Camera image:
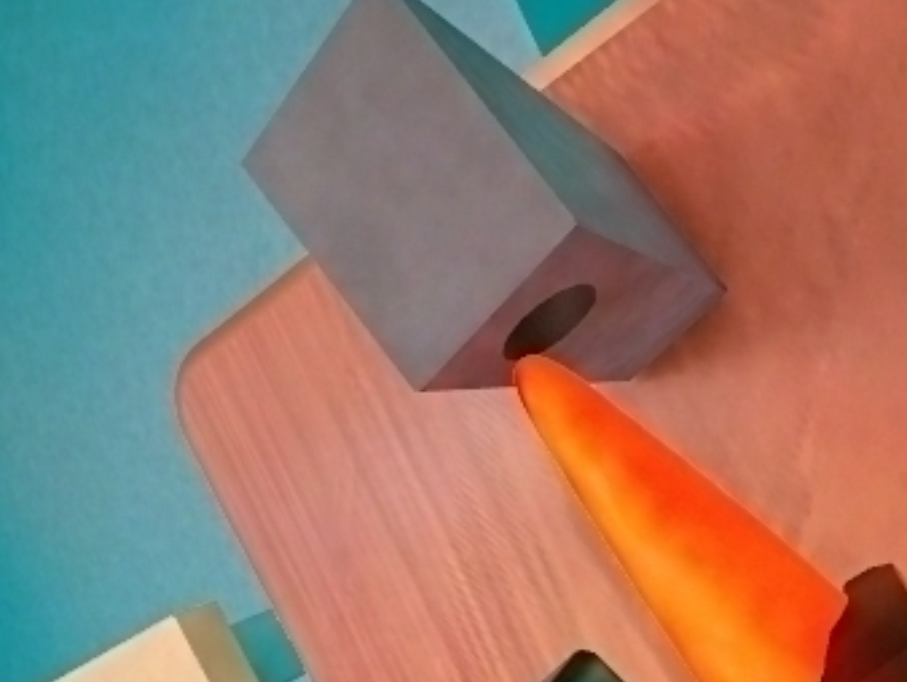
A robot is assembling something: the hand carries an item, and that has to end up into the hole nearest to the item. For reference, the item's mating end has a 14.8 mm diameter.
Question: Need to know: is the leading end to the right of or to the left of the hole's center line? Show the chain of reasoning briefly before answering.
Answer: Leading end at [521, 360], hole at [550, 323]
Gap along the axis ≈ 2.1 mm
Pushed straight in, it lands at [513, 350]
Its miss has a component of 46.2 px to the left
Scale that way ≈ 6.15 px/mm
Offset = 46.2 / 6.15 = 7.5 mm
So: left

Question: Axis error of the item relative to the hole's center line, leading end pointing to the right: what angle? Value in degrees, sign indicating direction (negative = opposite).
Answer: -4

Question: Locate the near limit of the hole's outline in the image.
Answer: [538, 304]

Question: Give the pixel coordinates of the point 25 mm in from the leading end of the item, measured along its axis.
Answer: [623, 475]

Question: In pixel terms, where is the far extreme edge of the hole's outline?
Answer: [561, 339]

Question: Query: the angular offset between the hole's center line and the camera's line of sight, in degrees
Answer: 70°

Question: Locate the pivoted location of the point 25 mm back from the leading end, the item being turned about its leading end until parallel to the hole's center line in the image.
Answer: [615, 482]
